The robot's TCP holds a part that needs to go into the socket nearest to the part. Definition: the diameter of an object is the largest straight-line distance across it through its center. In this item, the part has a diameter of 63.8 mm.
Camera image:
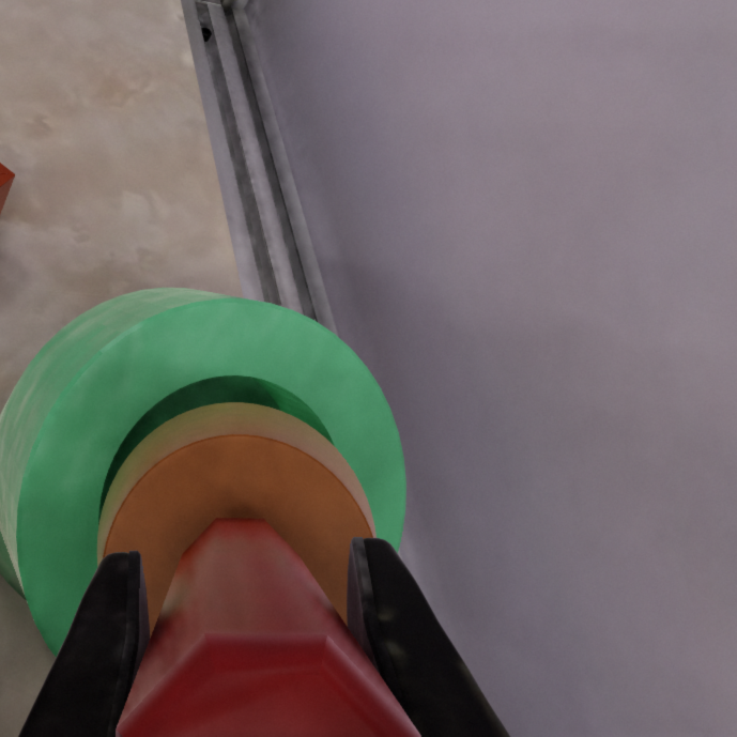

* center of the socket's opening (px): x=227, y=508
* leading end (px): x=236, y=546
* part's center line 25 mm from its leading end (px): x=238, y=560
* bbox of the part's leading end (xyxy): [97, 403, 376, 702]
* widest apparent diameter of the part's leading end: 302 px
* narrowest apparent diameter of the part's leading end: 279 px
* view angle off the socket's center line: 27.5°
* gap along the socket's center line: 22.6 mm
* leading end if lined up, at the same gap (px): x=263, y=538
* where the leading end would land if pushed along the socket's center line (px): x=202, y=515
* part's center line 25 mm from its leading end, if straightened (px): x=283, y=588
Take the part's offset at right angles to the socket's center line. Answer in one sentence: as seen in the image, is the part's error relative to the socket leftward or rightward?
Its error is leftward.
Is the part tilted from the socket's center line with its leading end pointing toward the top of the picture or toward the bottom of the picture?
down
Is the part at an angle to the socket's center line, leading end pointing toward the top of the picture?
no
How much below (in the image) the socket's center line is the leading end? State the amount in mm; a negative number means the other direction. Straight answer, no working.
1.0
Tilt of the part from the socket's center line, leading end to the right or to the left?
right
